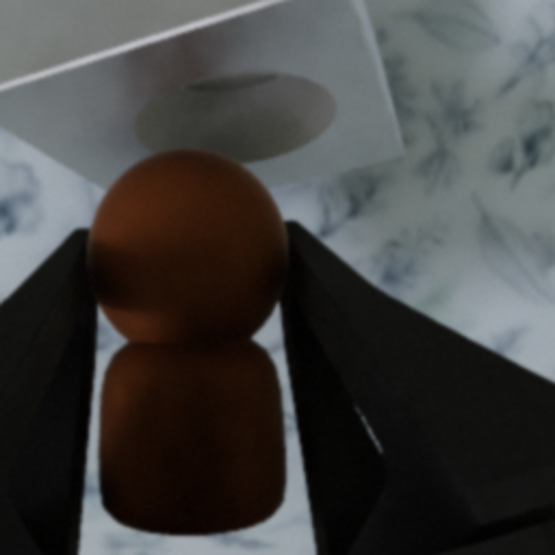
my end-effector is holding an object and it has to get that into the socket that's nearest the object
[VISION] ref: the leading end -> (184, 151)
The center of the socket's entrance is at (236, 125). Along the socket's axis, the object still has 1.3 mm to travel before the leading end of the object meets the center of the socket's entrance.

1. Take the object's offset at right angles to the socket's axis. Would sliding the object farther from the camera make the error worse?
Yes
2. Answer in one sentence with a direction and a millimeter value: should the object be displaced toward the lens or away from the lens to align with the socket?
It should be displaced 6.6 mm toward the lens.
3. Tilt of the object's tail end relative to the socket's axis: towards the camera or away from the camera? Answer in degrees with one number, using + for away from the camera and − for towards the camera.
8
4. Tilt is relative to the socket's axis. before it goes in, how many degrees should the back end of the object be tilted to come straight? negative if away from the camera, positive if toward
+8°
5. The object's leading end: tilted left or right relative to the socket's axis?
right
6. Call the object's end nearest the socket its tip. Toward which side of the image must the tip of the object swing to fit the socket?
Left
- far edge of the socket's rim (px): (236, 164)
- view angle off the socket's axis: 64°
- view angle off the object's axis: 74°
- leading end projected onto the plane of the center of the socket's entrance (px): (184, 145)
